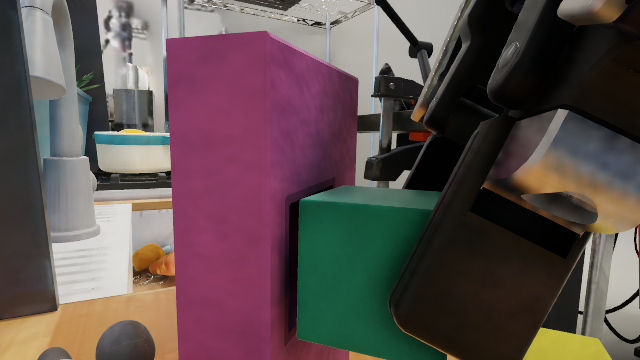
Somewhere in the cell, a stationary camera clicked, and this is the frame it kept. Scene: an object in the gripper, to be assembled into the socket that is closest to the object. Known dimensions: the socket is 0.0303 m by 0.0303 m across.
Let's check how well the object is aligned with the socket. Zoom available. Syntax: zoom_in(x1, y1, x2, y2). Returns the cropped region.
zoom_in(150, 70, 440, 360)
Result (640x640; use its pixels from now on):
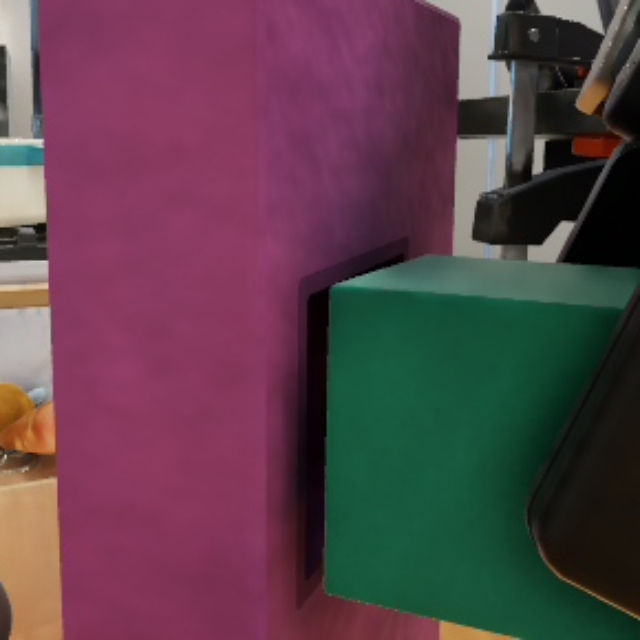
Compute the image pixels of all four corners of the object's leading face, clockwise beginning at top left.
[326, 284], [424, 253], [417, 482], [320, 596]
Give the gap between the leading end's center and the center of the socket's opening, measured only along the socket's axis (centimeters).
0.48
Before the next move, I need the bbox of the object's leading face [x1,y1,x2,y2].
[320, 253, 424, 596]
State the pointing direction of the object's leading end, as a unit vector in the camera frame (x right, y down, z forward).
[-0.93, -0.06, 0.35]
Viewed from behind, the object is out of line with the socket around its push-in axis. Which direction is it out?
Clockwise
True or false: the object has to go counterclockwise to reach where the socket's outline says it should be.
True.
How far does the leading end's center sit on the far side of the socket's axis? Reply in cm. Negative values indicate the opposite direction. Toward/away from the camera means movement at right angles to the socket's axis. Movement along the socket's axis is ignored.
-0.73
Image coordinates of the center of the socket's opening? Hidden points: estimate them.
[361, 397]
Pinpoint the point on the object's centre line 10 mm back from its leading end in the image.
[470, 413]
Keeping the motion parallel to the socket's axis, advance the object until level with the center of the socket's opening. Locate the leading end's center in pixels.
[338, 394]
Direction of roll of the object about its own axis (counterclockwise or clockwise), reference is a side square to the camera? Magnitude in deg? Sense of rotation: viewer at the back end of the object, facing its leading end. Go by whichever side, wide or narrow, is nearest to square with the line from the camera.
18° counterclockwise
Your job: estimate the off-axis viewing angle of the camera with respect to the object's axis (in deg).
71
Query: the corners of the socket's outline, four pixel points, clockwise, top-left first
[307, 296], [404, 252], [398, 469], [305, 583]
